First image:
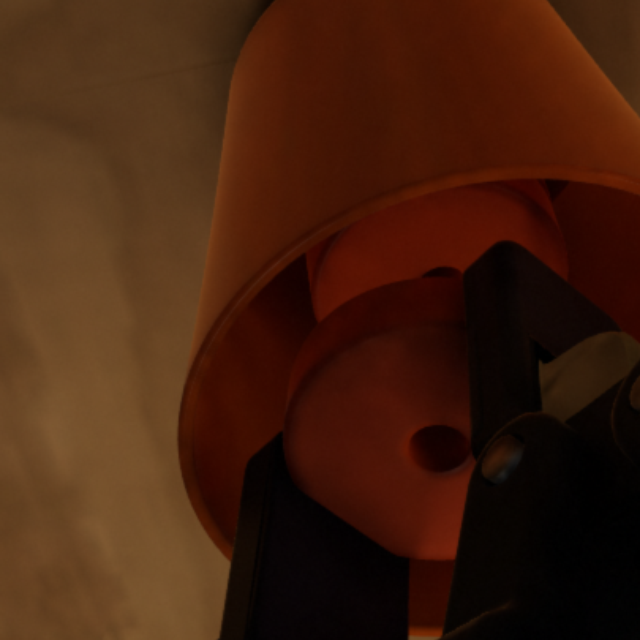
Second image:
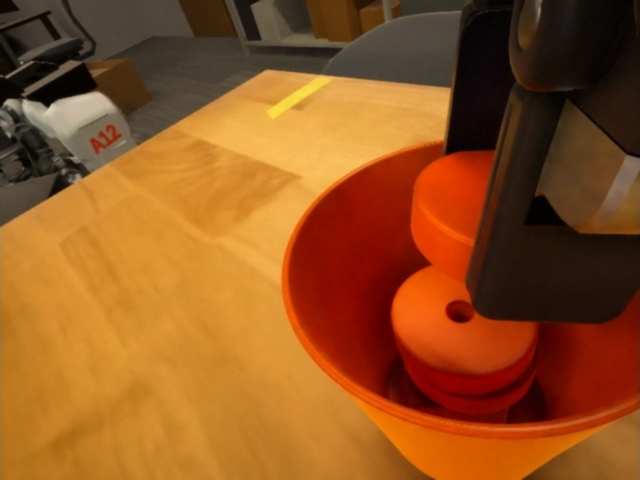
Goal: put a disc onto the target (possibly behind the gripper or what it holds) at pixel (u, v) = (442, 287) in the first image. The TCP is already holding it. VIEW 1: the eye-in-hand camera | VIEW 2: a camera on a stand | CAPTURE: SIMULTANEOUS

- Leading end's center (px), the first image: (438, 396)
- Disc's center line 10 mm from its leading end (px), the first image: (438, 449)
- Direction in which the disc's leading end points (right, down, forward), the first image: [-0.01, -0.52, 0.85]
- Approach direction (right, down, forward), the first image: [-0.17, -0.57, 0.80]
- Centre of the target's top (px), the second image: (459, 311)
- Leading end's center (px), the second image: (501, 231)
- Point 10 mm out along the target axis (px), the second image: (459, 288)
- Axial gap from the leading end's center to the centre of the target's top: 29.6 mm
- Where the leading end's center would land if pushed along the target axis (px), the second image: (493, 312)
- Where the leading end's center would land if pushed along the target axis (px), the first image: (405, 254)
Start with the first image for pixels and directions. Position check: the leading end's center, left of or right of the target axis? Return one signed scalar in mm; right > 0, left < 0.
-3.9
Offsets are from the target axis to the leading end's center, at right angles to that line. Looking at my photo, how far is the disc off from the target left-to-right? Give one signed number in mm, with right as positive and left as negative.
-3.9 mm
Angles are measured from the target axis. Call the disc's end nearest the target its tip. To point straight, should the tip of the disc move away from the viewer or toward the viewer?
toward
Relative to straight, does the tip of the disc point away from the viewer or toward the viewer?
away
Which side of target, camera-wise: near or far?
Near.
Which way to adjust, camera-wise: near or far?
Far.
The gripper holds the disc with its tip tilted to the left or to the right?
The tip is tilted to the right.
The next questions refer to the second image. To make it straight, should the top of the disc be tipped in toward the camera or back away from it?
It should be tipped 5.5 degrees in toward the camera.
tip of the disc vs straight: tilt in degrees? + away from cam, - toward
-5.5°
